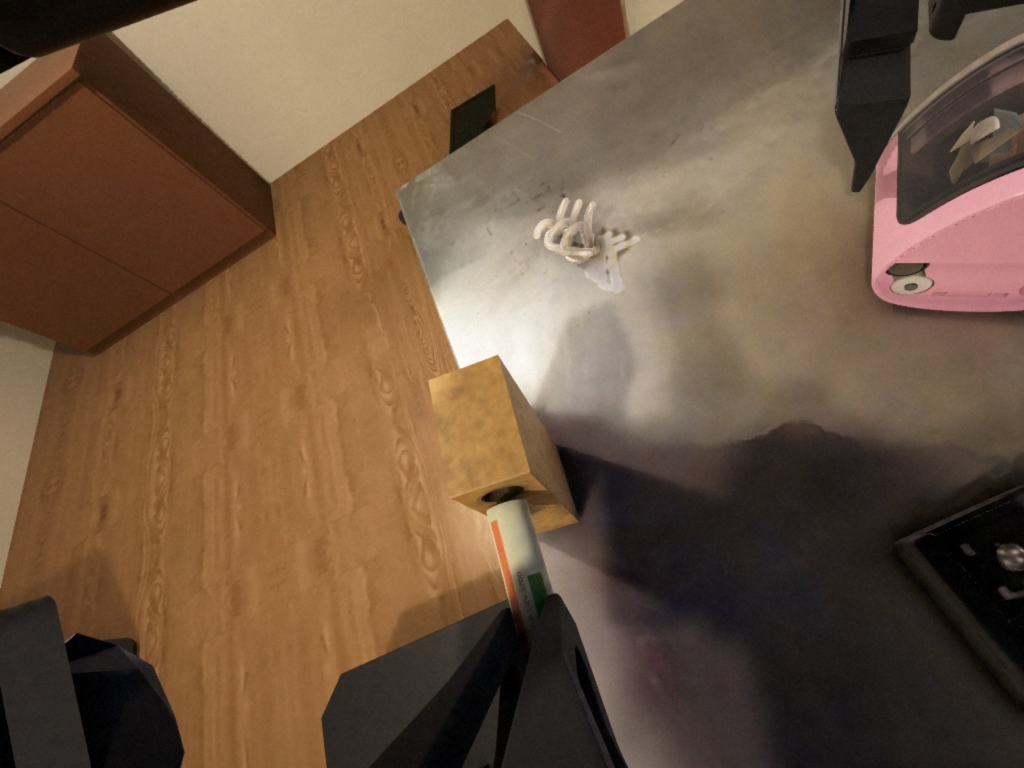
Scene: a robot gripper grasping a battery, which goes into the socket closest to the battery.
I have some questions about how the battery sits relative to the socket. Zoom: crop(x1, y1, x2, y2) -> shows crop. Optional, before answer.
crop(400, 430, 610, 640)
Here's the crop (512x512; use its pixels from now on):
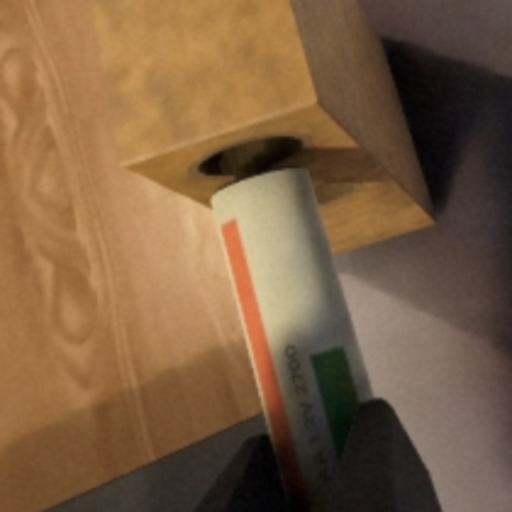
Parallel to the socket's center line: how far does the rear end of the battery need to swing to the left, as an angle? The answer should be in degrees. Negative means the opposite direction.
1.9
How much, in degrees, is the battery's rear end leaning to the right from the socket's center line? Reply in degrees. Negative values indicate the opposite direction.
1.9
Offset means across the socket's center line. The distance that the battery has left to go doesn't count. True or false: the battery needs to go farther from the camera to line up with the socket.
False
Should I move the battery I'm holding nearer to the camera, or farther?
I should move it nearer.
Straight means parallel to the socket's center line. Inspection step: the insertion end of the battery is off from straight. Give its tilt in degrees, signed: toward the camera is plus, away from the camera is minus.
2.9°
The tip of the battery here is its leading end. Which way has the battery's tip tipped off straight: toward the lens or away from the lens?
Toward the lens, by 2.9°.
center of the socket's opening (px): [251, 156]
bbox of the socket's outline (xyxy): [198, 136, 303, 175]
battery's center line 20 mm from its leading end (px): [298, 327]
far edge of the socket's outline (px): [254, 170]
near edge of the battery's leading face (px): [256, 169]
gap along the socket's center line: 2.5 mm
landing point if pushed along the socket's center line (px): [254, 163]
